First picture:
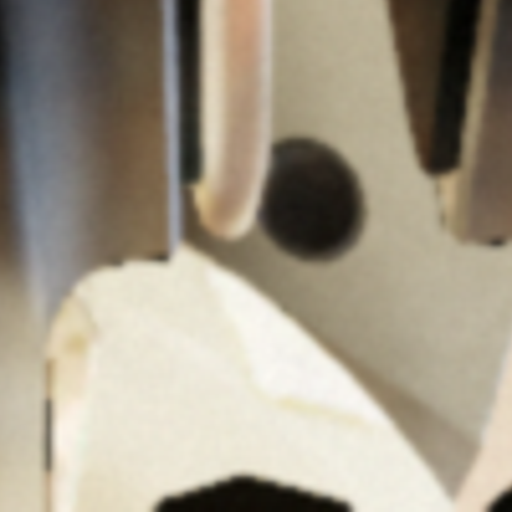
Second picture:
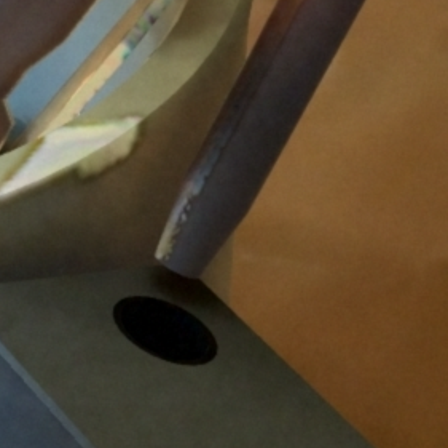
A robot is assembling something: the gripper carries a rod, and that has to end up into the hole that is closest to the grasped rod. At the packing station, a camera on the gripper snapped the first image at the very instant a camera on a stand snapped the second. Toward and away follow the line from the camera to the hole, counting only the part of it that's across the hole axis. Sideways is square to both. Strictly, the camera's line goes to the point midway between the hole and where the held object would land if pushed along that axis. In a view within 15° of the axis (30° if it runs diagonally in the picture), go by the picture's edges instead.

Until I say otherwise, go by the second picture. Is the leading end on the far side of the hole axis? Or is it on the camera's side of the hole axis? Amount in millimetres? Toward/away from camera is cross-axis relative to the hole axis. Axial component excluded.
8.1 mm to the far side

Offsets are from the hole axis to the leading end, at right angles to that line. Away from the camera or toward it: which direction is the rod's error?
Away from the camera.

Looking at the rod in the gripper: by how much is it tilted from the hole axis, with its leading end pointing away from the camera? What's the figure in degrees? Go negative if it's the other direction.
-11

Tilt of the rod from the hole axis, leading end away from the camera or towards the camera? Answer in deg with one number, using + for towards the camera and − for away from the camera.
+11

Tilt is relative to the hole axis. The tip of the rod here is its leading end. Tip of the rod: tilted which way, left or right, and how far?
3° to the left

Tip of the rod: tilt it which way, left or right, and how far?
3° to the right
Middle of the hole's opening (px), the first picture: (308, 198)
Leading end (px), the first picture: (227, 208)
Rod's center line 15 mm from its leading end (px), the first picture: (226, 93)
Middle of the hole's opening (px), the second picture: (165, 330)
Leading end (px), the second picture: (177, 265)
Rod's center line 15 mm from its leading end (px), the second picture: (252, 127)
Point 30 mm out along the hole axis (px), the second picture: (300, 47)
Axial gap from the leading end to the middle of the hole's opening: 2.4 mm
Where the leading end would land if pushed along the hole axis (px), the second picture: (168, 285)
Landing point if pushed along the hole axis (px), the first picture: (222, 224)
